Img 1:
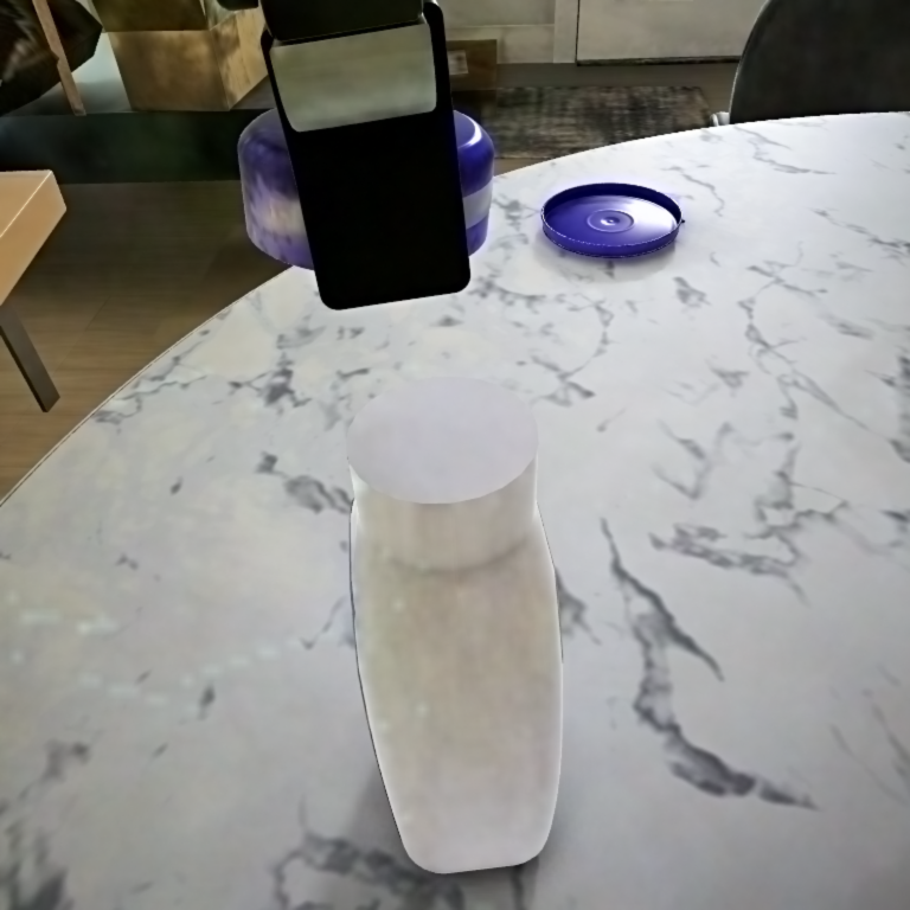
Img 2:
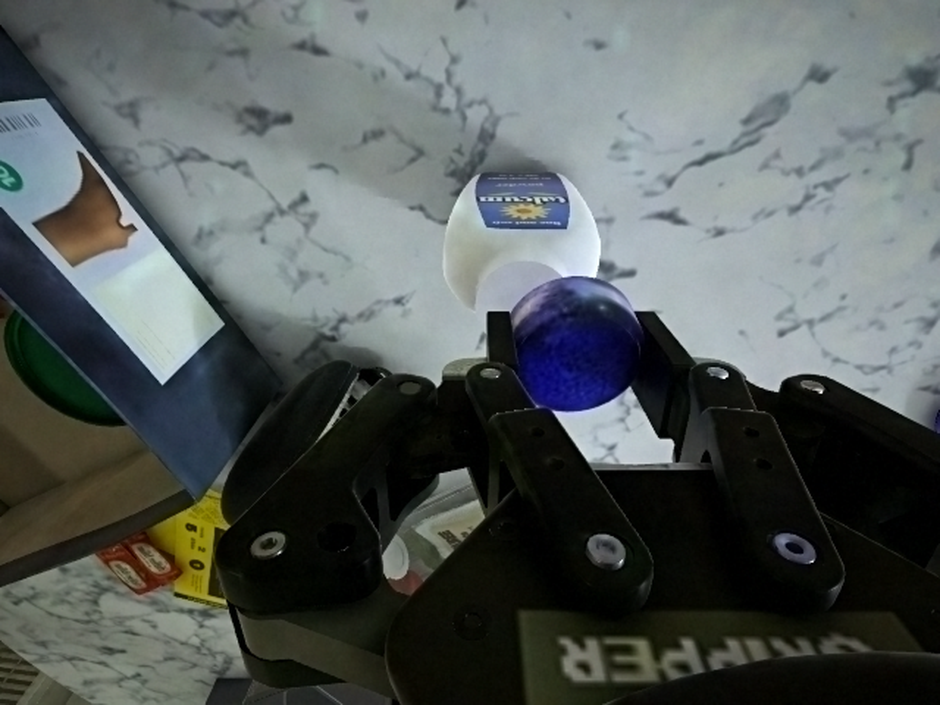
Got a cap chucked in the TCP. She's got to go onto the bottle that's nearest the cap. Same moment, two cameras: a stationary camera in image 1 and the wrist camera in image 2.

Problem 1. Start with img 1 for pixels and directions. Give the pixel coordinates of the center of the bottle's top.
(441, 433)

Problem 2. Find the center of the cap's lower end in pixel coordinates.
(369, 226)

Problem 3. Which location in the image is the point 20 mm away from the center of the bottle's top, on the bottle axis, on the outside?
(433, 345)

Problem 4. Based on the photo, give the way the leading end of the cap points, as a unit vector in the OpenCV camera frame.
[-0.05, 0.79, 0.62]

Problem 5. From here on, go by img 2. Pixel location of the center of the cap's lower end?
(568, 333)

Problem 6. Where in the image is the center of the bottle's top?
(523, 306)

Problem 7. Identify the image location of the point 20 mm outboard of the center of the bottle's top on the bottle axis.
(524, 331)

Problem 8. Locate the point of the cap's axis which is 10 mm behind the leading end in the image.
(574, 352)

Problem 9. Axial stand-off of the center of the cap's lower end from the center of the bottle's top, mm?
36 mm

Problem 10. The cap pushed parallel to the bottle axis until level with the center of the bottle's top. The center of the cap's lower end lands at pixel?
(559, 286)

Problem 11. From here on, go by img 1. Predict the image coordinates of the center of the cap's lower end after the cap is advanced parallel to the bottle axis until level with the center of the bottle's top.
(392, 397)

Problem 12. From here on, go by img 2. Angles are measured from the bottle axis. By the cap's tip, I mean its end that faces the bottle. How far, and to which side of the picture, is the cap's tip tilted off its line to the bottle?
2.8° to the left

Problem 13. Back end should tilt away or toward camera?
toward

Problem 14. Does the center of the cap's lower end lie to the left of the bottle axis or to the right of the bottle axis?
right

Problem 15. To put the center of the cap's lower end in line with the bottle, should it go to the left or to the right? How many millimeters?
14 mm left

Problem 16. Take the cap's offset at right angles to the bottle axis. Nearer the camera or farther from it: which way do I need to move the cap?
Farther from it.

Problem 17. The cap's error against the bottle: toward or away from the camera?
Toward
